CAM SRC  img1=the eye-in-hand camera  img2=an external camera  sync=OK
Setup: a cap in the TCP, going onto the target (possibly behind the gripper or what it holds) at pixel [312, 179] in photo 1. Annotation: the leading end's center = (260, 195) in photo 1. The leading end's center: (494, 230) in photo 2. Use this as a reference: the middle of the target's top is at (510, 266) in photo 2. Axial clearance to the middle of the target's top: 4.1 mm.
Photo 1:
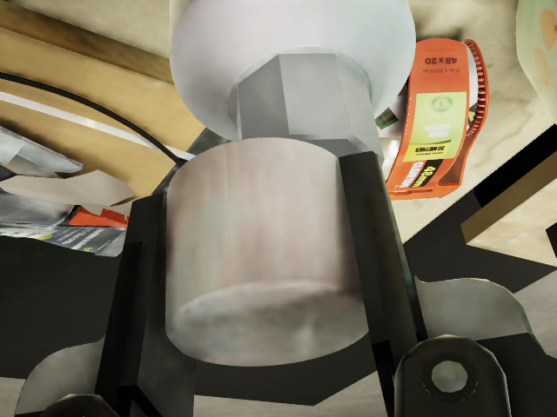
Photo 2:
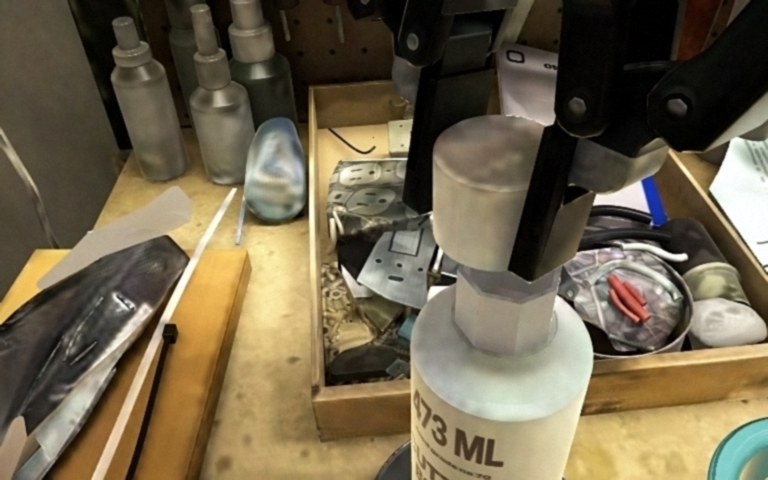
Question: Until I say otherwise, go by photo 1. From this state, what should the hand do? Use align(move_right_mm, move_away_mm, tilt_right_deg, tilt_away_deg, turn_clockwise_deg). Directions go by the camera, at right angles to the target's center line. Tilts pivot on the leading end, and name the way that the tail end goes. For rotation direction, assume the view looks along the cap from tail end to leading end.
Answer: align(9.6, 2.8, 1, -1, 0)
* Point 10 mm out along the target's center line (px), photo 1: (319, 225)
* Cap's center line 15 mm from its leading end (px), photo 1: (267, 271)
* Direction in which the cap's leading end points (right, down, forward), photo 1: [-0.09, -0.83, 0.54]
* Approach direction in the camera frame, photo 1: [-0.10, -0.83, 0.55]
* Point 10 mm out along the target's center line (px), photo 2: (514, 236)
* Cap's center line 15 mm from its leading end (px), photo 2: (498, 183)
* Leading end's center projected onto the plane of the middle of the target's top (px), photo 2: (493, 241)
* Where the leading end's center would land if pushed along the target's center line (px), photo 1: (258, 176)
